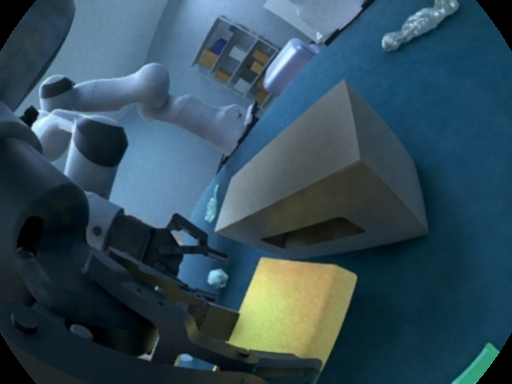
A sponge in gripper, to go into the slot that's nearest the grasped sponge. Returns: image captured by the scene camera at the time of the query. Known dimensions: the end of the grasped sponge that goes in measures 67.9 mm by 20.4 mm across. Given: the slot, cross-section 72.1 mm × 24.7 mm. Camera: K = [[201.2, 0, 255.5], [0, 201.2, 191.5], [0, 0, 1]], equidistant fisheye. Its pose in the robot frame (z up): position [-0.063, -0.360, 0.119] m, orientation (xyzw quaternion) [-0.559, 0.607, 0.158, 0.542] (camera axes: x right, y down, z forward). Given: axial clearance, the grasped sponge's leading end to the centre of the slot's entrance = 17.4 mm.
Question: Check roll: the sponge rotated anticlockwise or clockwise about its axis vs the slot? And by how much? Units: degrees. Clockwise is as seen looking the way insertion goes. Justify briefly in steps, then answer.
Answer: Across its leading end, its midline runs from x=289, y=259 to x=313, y=269
Matched to the slot, that would run from x=289, y=259 to x=313, y=269
So it's rolled about 0°
Answer: 0°
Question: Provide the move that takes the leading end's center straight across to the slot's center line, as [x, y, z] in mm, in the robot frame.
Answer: [0.0, 0.2, 0.1]
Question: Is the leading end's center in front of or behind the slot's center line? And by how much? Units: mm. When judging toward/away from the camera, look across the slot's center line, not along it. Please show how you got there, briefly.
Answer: Leading end at x=302, y=265, slot at x=305, y=237
Gap along the axis ≈ 17.4 mm
Pushed straight in, it lands at x=306, y=237
Its miss has a component of 0.0 px toward the viewer
Scale that way ≈ 0.52 px/mm
Offset = 0.0 / 0.52 = 0.0 mm
Answer: 0.0 mm
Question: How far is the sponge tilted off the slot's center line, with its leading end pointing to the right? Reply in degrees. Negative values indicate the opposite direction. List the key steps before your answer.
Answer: Leading end at x=302, y=265
50 mm back along its center line: x=272, y=344
If it were straight, that would be at x=285, y=348
The difference has a component of 14.4 px to the left
At about 1.8 px/mm, that's 14.4 / 1.8 = 8.0 mm
Its back end leans asin(8.0 / 50) = 9° that way, so its leading end points to the right
Answer: 9
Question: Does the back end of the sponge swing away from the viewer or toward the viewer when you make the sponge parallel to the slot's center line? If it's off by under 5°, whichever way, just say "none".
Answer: none
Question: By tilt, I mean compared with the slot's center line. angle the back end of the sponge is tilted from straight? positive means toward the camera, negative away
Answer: -3°
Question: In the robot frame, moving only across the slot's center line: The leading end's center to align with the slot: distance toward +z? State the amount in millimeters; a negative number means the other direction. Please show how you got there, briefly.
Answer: Move to the right ≈ -0.2 mm, along [0.00, -0.67, -0.74]
Move away from the viewer ≈ 0.0 mm, along [0.00, 0.74, -0.67]
z: -0.2 × -0.74 + 0.0 × -0.67 = 0.1 mm
Answer: 0.1
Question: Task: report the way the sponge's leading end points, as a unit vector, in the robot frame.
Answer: [0.99, -0.14, -0.09]
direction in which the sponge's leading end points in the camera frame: [0.35, -0.85, 0.40]
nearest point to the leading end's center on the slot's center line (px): x=301, y=265
